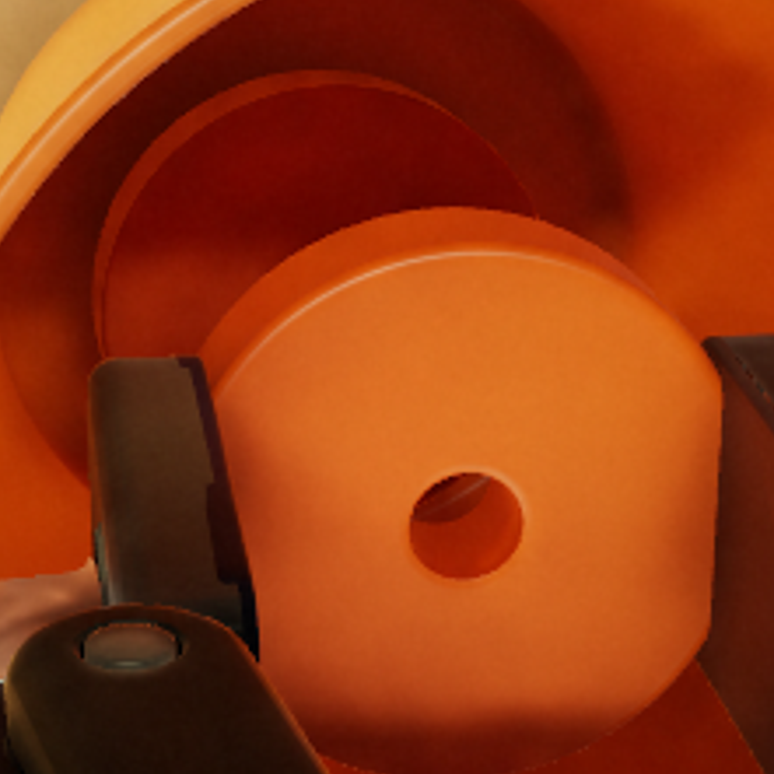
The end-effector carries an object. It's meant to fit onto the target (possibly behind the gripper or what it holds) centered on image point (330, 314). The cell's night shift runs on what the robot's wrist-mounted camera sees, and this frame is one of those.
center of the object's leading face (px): x=435, y=470
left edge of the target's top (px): x=99, y=318
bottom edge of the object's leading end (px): x=421, y=719
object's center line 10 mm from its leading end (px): x=464, y=525
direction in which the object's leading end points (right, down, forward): [-0.04, -0.32, 0.95]
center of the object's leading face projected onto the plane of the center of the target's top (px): x=336, y=334
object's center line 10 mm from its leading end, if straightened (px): x=469, y=517
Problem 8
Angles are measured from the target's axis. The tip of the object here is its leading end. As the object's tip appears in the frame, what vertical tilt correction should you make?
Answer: Tip tilted down
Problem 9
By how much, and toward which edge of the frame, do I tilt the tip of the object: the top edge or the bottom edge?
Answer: 3° toward the bottom edge
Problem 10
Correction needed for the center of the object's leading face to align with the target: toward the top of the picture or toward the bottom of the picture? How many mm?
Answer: up, 2 mm
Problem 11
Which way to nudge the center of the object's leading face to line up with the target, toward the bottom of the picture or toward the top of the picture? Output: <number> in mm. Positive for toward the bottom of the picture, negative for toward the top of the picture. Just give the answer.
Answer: -2
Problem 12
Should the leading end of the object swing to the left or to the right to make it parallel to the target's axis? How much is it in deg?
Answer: left, 2°
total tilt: 3°
